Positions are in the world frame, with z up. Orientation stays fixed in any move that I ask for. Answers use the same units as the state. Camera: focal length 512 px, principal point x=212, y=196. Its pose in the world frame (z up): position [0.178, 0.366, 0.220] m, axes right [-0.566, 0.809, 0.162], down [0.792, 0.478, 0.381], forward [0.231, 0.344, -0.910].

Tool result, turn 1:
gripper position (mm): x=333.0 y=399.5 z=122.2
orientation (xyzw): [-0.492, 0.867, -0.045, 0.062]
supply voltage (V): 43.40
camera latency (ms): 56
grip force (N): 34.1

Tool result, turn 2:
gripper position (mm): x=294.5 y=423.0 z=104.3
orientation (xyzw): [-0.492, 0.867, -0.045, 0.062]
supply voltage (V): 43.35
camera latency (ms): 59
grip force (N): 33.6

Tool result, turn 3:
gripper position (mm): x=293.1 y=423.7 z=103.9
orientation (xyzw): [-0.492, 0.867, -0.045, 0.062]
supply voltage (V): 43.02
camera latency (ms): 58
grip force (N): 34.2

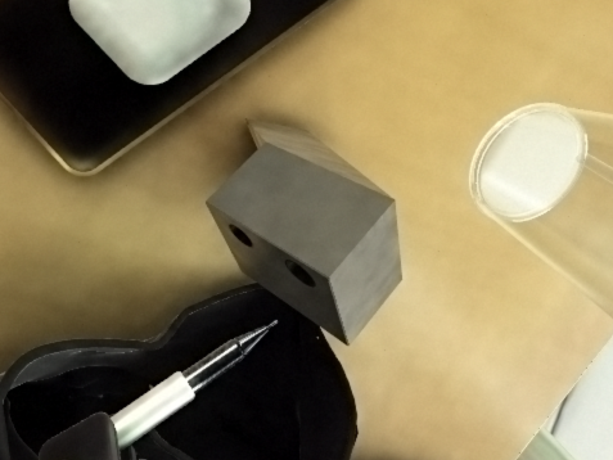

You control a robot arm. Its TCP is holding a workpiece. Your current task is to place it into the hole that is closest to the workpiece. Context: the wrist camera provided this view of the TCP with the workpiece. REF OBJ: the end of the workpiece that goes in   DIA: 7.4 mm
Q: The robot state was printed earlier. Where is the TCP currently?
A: x=293.1 y=423.7 z=103.9

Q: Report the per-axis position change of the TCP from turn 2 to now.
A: x=-1.4 y=0.7 z=-0.4
